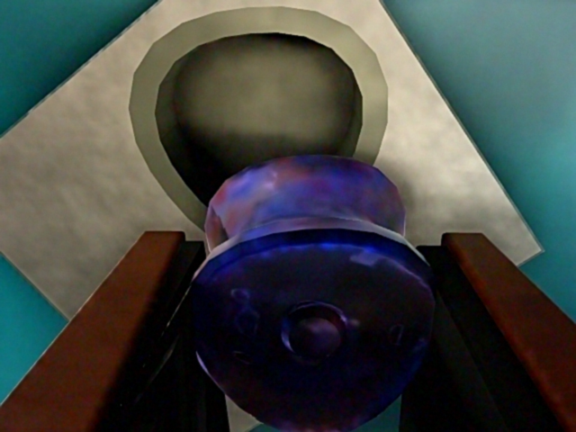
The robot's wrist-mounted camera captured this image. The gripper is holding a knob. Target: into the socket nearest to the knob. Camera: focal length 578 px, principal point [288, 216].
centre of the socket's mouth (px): [260, 132]
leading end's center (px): [306, 238]
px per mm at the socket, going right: 7.9
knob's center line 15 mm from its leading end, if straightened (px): [308, 296]
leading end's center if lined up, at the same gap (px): [257, 143]
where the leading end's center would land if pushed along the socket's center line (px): [305, 220]
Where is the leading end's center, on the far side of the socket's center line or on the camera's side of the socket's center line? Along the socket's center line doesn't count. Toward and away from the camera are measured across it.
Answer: far side
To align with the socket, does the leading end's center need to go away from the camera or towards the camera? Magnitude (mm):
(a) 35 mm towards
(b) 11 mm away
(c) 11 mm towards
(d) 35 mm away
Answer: c
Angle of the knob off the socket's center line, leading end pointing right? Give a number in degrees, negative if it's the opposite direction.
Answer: -1
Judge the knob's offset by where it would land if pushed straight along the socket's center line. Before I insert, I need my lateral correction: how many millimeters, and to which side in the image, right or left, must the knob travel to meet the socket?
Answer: 7 mm, left
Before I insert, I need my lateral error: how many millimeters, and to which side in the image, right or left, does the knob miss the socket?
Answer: 7 mm, right
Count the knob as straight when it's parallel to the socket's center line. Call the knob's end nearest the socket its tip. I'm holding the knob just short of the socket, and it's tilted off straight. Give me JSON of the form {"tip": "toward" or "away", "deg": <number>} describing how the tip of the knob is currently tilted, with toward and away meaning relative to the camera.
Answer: {"tip": "toward", "deg": 4}
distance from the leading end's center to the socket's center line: 13 mm
